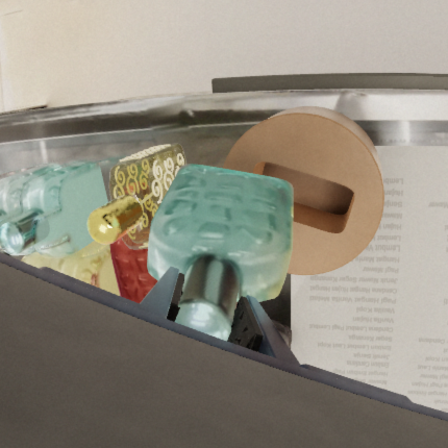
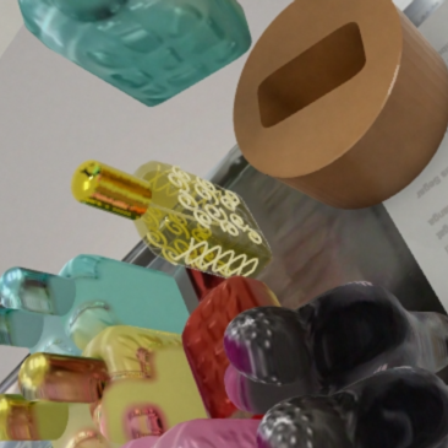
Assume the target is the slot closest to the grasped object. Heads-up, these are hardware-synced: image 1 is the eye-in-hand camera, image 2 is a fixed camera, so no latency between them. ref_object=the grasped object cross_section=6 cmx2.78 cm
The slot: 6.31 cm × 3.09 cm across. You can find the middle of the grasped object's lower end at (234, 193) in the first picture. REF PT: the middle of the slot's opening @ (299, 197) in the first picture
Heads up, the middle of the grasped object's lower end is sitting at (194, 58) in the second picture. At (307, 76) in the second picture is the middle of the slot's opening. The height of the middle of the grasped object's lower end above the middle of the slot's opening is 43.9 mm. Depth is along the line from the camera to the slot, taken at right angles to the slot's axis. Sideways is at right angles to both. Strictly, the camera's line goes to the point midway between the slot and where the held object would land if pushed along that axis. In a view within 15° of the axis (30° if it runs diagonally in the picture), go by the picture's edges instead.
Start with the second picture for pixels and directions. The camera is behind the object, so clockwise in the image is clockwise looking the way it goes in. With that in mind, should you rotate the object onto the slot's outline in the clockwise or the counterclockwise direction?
Rotate it in the clockwise direction.

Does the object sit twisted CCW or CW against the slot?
It sits twisted 4° CCW.

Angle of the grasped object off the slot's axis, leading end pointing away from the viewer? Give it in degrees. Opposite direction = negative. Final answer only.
13

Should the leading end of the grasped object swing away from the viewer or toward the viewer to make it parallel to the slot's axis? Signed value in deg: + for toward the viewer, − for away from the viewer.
13

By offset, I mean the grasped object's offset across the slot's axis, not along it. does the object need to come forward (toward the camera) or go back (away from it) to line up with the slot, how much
forward, 21.1 mm

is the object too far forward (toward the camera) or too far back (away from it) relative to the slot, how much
too far back, 21.1 mm

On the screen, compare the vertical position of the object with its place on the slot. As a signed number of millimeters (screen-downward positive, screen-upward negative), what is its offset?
+22.6 mm

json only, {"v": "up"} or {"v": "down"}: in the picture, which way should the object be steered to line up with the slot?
{"v": "up"}
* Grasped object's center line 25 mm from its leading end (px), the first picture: (228, 215)
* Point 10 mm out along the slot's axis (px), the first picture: (297, 202)
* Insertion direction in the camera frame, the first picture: [0.33, -0.32, 0.89]
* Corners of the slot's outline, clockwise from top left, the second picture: (256, 83), (356, 15), (368, 68), (262, 133)
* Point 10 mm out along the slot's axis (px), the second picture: (294, 66)
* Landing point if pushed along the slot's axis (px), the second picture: (259, 100)
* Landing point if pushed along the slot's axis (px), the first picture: (253, 175)

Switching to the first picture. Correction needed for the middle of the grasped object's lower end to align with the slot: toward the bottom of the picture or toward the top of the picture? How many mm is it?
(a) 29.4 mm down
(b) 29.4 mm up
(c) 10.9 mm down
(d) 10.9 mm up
c
